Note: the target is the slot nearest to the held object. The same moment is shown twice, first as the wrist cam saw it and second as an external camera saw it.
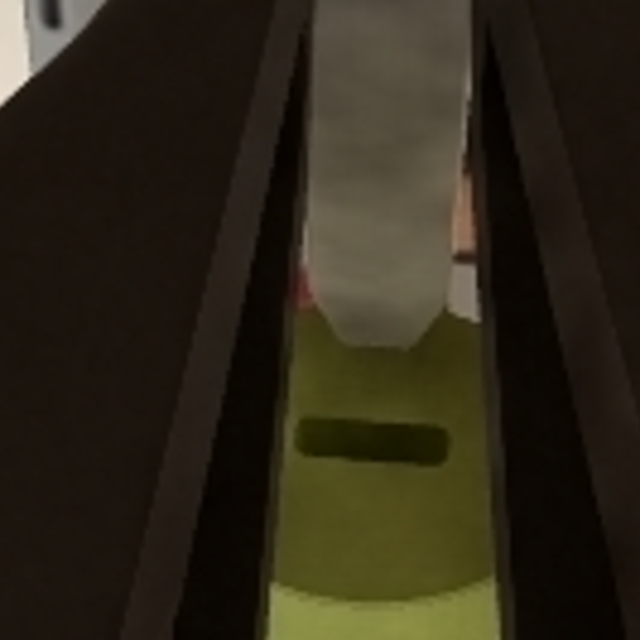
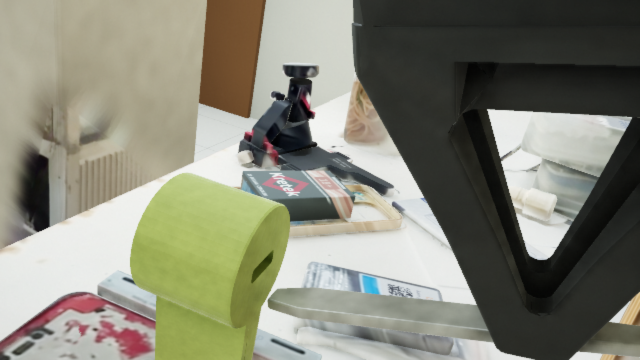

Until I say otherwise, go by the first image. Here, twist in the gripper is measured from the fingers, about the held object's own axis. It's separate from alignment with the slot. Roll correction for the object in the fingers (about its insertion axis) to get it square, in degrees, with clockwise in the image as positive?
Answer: -4°
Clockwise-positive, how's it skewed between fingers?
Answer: +4°
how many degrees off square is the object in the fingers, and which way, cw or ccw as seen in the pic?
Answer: 4° cw
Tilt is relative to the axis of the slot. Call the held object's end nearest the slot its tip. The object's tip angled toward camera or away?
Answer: away
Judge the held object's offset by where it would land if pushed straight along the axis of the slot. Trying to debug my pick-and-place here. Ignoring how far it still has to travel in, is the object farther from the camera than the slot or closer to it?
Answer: Farther
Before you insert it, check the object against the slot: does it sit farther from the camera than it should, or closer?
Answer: Farther
